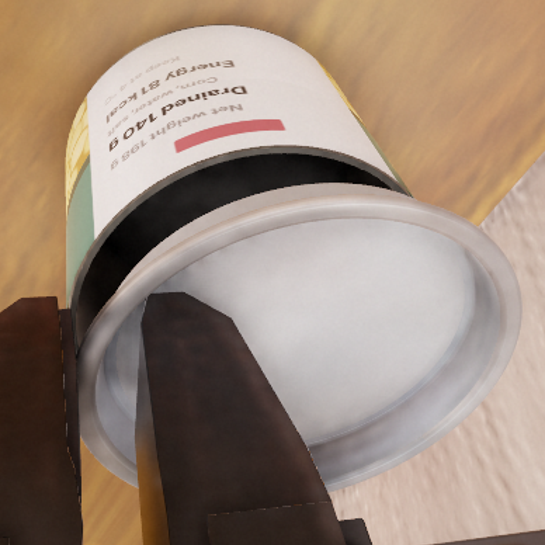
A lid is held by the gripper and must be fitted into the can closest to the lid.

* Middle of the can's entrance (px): [262, 312]
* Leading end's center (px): [294, 331]
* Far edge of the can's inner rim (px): [303, 430]
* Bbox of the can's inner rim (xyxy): [76, 154, 431, 444]
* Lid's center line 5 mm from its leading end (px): [301, 357]
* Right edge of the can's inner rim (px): [431, 252]
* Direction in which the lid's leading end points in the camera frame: [-0.22, -0.59, 0.78]
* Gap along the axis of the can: 13.7 mm
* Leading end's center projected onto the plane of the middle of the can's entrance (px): [274, 277]

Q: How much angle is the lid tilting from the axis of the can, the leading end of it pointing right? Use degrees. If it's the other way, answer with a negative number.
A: 2

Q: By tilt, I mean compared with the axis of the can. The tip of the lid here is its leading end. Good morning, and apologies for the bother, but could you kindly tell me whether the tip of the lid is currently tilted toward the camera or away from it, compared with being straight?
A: Toward

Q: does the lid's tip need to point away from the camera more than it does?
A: yes

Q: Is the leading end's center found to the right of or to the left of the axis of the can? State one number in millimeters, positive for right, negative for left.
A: 3.9

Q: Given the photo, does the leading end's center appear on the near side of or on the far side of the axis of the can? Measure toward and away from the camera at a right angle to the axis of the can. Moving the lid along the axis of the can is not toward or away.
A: Near side

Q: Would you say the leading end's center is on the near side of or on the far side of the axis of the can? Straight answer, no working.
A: Near side
